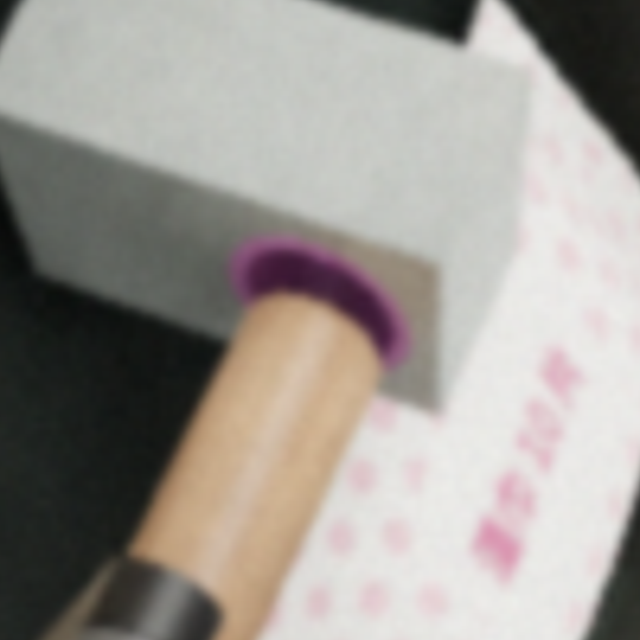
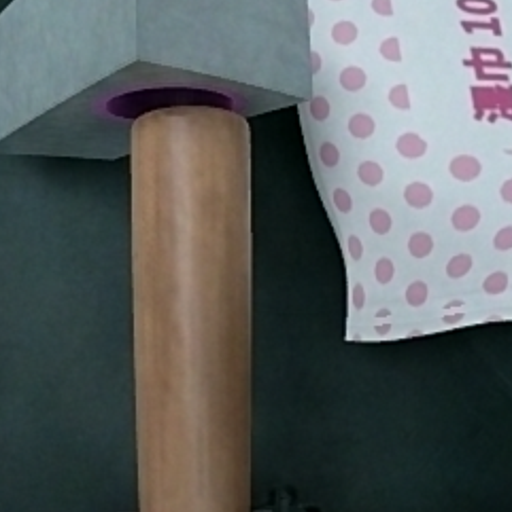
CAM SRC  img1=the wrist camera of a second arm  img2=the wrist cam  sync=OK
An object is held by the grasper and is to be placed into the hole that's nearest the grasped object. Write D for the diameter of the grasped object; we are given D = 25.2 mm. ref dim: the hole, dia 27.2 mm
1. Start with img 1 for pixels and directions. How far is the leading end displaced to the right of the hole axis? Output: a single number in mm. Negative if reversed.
1.8
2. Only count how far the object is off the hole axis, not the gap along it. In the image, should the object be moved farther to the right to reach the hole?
No
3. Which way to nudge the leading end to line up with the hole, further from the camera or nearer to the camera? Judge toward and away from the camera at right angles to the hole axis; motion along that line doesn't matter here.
Nearer
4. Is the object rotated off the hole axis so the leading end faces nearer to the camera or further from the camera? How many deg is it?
Further, 1 degree
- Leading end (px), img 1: (317, 339)
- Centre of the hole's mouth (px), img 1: (319, 308)
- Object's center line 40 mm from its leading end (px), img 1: (220, 541)
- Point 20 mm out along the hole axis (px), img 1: (270, 410)
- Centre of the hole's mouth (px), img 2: (169, 105)
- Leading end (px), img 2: (190, 119)
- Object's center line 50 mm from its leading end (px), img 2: (192, 348)
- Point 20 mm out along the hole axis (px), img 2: (171, 196)
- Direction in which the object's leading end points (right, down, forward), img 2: [-0.01, -0.98, -0.18]
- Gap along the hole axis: 2.5 mm
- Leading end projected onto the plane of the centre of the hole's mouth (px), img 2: (189, 108)
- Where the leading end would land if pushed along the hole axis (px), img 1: (323, 327)
